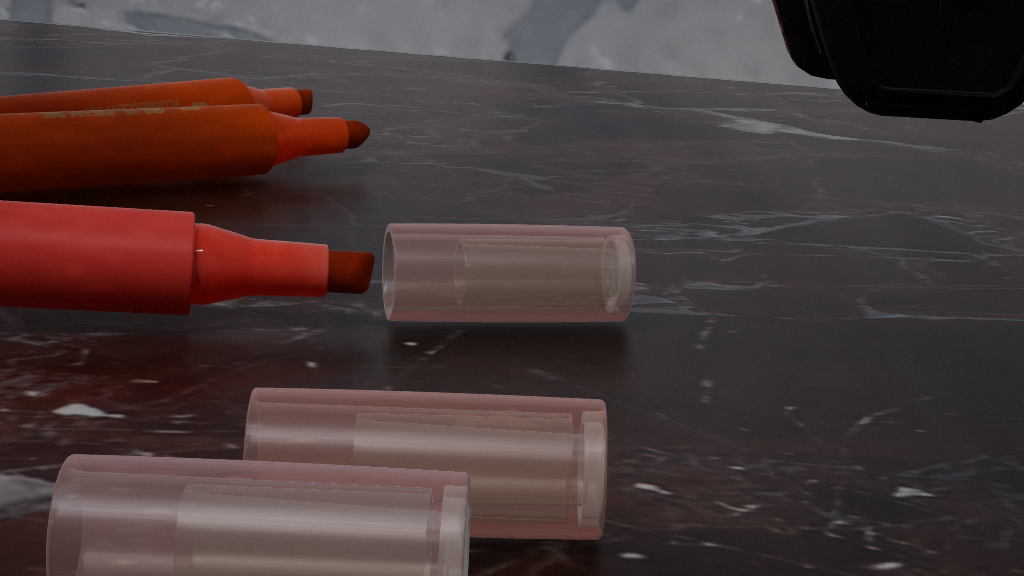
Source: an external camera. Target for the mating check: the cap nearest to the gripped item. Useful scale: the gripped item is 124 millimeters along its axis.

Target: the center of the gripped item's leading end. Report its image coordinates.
(373, 273)
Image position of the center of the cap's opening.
(388, 272)
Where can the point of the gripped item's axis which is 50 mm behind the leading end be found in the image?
(19, 254)
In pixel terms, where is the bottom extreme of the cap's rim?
(388, 310)
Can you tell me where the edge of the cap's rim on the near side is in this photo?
(393, 272)
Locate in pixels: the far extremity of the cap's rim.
(383, 272)
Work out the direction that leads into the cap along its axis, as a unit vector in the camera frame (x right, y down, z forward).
[0.98, 0.00, 0.20]
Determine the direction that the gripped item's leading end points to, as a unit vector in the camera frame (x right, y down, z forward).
[0.98, 0.05, 0.21]
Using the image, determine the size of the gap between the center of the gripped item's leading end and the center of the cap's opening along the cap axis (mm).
2.4 mm
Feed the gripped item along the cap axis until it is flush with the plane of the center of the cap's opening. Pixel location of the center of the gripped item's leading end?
(390, 273)
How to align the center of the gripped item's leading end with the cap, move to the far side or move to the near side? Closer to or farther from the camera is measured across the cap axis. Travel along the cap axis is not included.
far side
